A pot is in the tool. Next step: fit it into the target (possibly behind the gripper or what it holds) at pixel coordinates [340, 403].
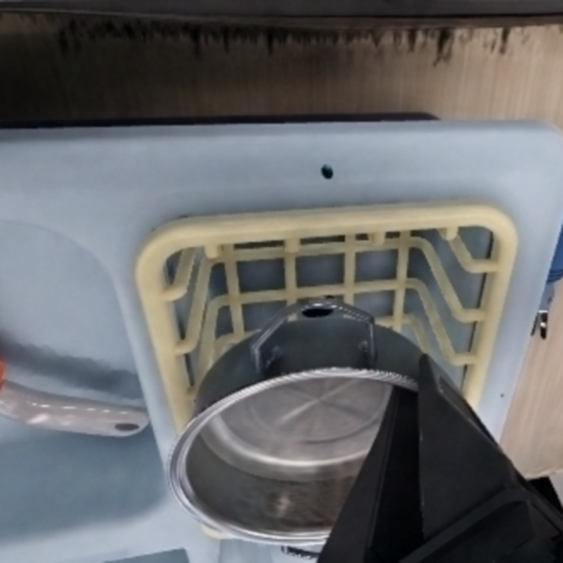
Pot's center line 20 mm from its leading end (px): x=322, y=442

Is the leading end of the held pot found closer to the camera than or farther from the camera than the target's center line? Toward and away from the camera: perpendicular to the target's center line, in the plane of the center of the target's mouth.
Closer
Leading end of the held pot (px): x=320, y=396

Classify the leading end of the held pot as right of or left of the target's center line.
Left

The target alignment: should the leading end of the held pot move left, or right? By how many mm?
7.2 mm right
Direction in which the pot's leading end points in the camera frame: [-0.15, -0.55, 0.82]

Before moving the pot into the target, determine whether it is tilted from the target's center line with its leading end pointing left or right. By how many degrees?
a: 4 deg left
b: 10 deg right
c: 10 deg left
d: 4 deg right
d

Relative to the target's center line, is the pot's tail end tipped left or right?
Left
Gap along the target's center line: 8.2 mm
